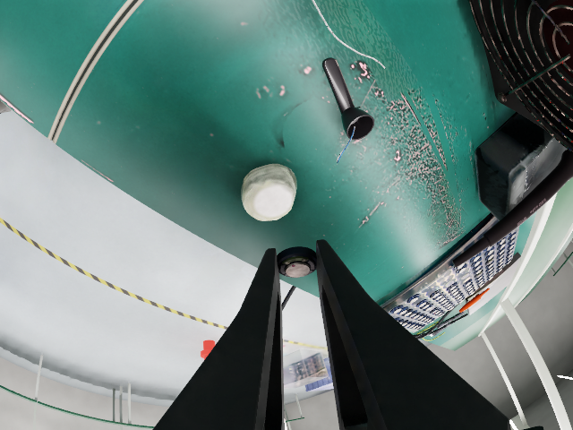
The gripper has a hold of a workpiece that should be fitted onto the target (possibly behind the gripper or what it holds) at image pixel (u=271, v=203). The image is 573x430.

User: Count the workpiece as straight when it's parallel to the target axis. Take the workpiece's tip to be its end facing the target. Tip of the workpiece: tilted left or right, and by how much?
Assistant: Right by 9°
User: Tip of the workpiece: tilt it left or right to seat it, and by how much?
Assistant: Left by 9°
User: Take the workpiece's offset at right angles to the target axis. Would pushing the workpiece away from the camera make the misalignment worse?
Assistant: Yes
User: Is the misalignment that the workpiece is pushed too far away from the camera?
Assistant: Yes
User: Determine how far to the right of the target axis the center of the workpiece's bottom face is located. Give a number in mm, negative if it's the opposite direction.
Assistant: +3.2
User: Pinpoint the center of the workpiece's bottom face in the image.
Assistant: (296, 259)
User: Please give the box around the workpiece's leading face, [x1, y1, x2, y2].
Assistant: [275, 246, 318, 271]
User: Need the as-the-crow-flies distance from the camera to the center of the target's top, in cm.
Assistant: 11.0 cm
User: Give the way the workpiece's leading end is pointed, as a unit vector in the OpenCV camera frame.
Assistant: [-0.06, -0.70, 0.72]
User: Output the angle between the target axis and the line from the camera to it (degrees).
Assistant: 40
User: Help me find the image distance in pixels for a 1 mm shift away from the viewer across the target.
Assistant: 1.7
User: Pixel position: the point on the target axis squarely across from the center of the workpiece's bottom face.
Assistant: (286, 255)
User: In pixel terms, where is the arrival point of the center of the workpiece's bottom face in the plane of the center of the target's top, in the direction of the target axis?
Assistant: (280, 209)
